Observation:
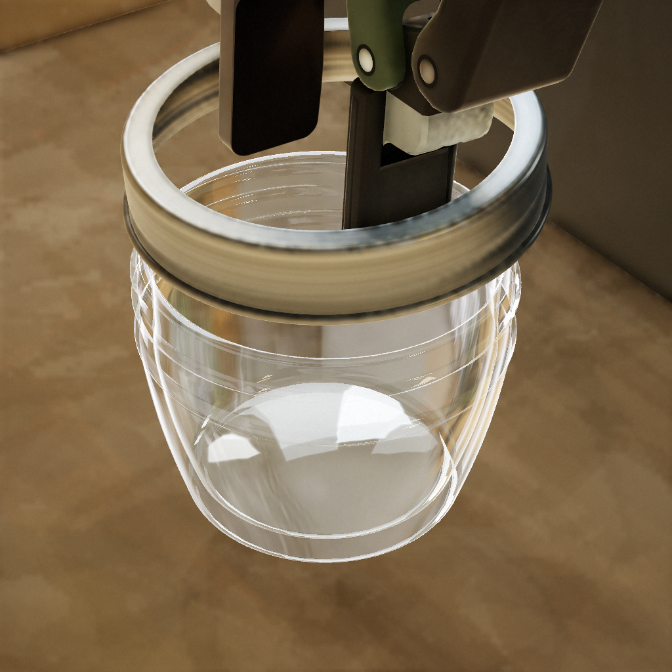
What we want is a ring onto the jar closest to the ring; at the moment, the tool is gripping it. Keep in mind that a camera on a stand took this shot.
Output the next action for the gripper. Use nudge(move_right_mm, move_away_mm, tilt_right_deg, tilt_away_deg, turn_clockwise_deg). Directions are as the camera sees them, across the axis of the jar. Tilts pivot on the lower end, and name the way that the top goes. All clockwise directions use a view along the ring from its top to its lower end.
nudge(-2.1, 10.7, 4, 3, 0)
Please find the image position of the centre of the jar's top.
[326, 248]
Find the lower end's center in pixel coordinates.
[337, 192]
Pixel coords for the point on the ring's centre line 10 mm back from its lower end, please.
[334, 151]
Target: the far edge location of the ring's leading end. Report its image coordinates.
[337, 78]
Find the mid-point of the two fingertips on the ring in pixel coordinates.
[327, 194]
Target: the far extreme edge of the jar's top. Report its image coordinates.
[328, 149]
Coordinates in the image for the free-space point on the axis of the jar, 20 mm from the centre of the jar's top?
[327, 170]
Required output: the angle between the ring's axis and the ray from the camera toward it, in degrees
54.9
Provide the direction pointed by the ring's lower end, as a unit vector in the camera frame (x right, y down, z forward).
[0.05, 0.77, 0.64]
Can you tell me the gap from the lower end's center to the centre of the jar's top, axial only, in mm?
21
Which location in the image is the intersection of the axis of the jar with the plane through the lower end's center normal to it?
[327, 164]
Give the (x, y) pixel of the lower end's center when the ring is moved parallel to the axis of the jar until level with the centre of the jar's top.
[335, 277]
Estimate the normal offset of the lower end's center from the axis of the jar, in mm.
11
